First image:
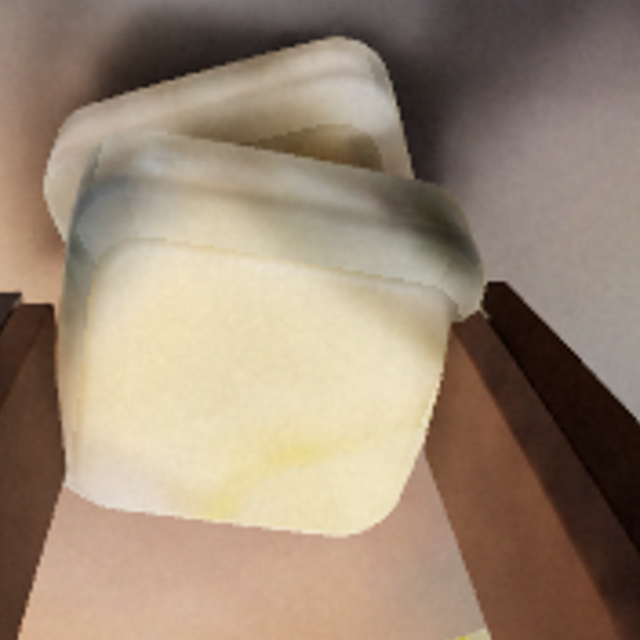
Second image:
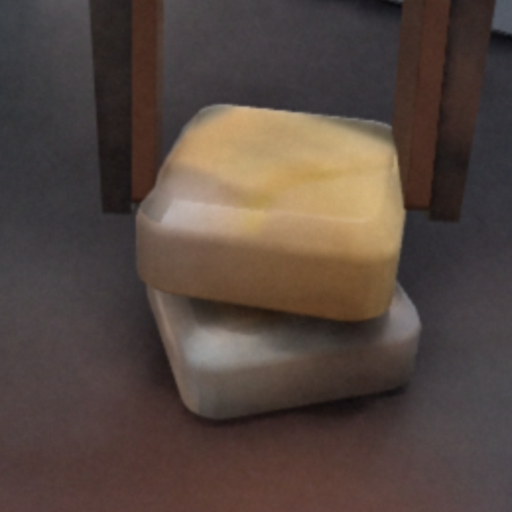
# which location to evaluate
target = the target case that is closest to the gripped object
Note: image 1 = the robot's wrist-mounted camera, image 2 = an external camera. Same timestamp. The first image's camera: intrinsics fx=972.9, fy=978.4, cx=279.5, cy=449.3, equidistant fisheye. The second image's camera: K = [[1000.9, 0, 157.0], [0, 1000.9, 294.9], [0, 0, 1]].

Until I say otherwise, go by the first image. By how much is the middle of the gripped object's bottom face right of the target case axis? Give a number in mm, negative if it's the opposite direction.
0

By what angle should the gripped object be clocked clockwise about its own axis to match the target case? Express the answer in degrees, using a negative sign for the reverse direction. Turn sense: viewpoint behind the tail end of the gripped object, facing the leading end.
-27

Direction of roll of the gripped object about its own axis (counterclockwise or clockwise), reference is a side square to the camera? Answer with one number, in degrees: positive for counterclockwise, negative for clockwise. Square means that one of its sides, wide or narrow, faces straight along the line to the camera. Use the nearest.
-13

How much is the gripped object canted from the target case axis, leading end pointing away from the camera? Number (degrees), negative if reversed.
3

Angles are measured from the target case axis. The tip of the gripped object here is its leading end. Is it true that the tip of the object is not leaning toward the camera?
Yes

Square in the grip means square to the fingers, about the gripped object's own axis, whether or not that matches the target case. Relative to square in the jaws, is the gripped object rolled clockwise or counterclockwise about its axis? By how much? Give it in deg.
12° clockwise

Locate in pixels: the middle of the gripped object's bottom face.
(250, 311)

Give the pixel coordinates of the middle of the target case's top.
(252, 283)

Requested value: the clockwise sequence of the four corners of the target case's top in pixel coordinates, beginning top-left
(43, 194), (375, 106), (433, 366), (157, 426)

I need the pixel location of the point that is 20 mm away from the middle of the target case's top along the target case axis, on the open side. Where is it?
(255, 436)

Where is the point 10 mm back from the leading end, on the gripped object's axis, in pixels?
(252, 381)

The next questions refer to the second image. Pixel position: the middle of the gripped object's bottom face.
(276, 241)

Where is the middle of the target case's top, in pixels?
(276, 259)

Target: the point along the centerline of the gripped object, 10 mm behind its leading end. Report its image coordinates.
(281, 178)

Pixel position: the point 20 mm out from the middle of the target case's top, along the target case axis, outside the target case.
(284, 134)

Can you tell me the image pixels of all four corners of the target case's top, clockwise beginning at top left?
(152, 216), (339, 190), (418, 308), (200, 342)

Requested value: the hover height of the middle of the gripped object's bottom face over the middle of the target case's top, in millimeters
3

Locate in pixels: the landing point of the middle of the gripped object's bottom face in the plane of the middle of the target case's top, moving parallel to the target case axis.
(275, 261)

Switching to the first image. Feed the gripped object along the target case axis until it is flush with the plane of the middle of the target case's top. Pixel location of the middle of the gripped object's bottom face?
(250, 289)

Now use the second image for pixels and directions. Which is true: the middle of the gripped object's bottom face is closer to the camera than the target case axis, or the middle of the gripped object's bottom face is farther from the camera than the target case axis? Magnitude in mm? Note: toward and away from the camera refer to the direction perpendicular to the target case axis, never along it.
1 mm closer

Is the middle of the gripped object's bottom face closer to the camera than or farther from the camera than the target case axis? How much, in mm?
1 mm closer
